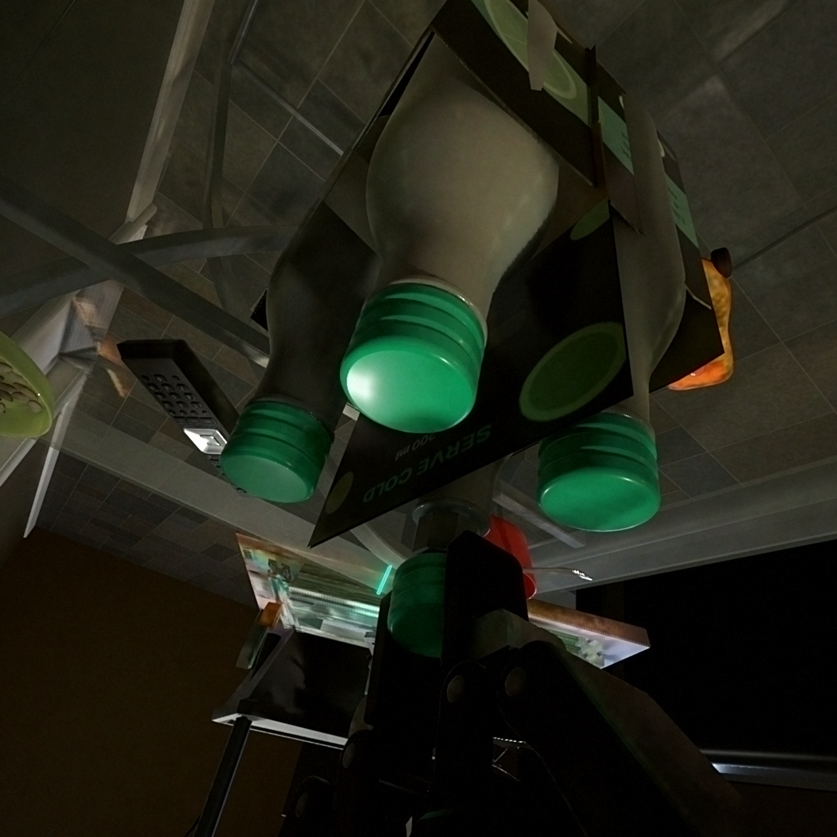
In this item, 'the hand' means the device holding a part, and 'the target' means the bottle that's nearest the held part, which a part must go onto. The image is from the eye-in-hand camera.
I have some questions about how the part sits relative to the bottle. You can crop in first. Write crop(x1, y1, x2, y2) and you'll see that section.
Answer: crop(390, 490, 590, 690)
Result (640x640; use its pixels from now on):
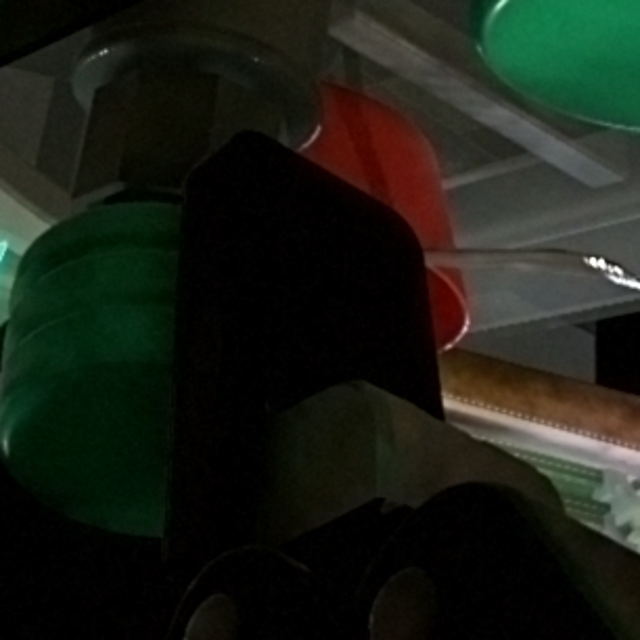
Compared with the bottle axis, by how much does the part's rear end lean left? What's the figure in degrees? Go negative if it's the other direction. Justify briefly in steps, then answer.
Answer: Leading end at [158, 295]
10 mm back along its center line: [150, 397]
If it were straight, that would be at [138, 411]
The difference has a component of 10.1 px right
At about 12.11 px/mm, that's 10.1 / 12.11 = 0.8 mm
Its rear end leans asin(0.8 / 10) = 5° that way, so its leading end points left
Final answer: -5
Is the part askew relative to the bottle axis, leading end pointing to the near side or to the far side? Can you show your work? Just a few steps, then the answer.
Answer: If it were straight, the part would be seen about 70° from end-on
It's seen about 53° from end-on
Its rear end leans 70 - 53 = 17° to the near side, so its leading end points to the far side
Final answer: Far side
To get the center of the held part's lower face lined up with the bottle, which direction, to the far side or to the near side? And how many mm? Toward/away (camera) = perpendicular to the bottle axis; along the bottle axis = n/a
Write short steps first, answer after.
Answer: Leading end at [158, 295], bottle at [171, 229]
Gap along the axis ≈ 10.0 mm
Pushed straight on, it lands at [176, 188]
Its miss has a component of 40.5 px to the near side
Scale that way ≈ 4.3 px/mm
Offset = 40.5 / 4.3 = 9.4 mm
Final answer: Far side, 9.4 mm
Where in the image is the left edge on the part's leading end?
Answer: [13, 276]
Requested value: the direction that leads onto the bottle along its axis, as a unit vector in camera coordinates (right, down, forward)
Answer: [0.19, -0.77, 0.60]
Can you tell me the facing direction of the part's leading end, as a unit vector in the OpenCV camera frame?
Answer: [0.09, -0.58, 0.81]
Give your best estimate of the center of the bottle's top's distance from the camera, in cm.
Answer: 16.2 cm
